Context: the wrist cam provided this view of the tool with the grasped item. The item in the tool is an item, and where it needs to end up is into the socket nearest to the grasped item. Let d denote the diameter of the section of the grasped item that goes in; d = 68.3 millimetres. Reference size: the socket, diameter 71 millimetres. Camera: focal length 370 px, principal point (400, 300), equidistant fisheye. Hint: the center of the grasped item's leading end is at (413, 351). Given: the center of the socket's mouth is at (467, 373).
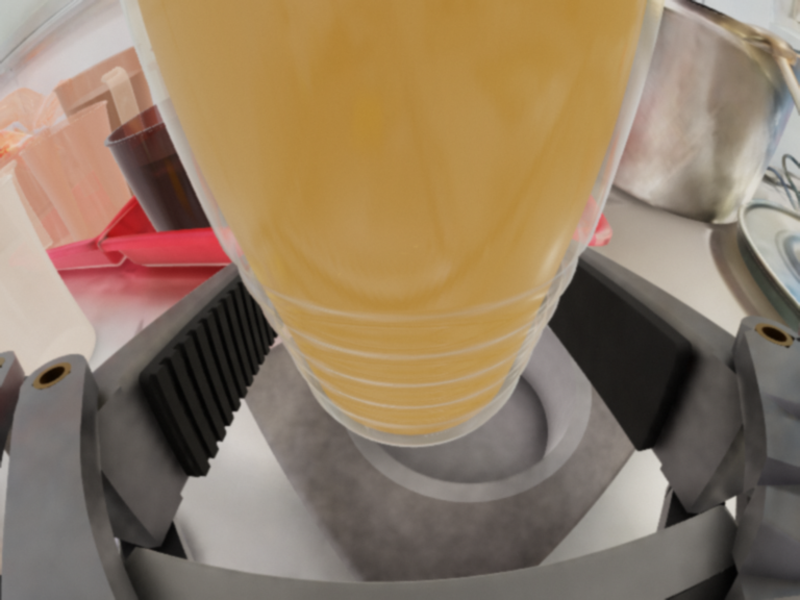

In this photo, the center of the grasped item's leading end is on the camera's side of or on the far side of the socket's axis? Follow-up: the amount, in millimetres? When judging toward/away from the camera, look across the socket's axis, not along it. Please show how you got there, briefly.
Lower end at (413, 351), socket at (467, 373)
Gap along the axis ≈ 6.8 mm
Pushed straight in, it lands at (413, 363)
Its miss has a component of 8.1 px away from the camera
Scale that way ≈ 2.61 px/mm
Offset = 8.1 / 2.61 = 3.1 mm
So: far side, 3.1 mm
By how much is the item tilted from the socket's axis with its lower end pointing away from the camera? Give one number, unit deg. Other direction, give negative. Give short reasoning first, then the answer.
Lower end at (413, 351)
50 mm back along its center line: (407, 208)
If it were straight, that would be at (404, 205)
The difference has a component of 2.4 px towards the camera
At about 2.42 px/mm, that's 2.4 / 2.42 = 1.0 mm
Its tail end leans asin(1.0 / 50) = 1° that way, so its lower end points away from the camera
So: 1
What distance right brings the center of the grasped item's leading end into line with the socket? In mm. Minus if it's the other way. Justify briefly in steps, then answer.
Lower end at (413, 351), socket at (467, 373)
Gap along the axis ≈ 6.8 mm
Pushed straight in, it lands at (413, 363)
Its miss has a component of 53.9 px left
Scale that way ≈ 3.18 px/mm
Offset = 53.9 / 3.18 = 16.9 mm
So: 16.9
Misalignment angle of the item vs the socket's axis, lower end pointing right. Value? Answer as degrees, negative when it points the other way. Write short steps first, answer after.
Lower end at (413, 351)
50 mm back along its center line: (407, 208)
If it were straight, that would be at (404, 205)
The difference has a component of 3.7 px right
At about 4.72 px/mm, that's 3.7 / 4.72 = 0.8 mm
Its tail end leans asin(0.8 / 50) = 1° that way, so its lower end points left
So: -1
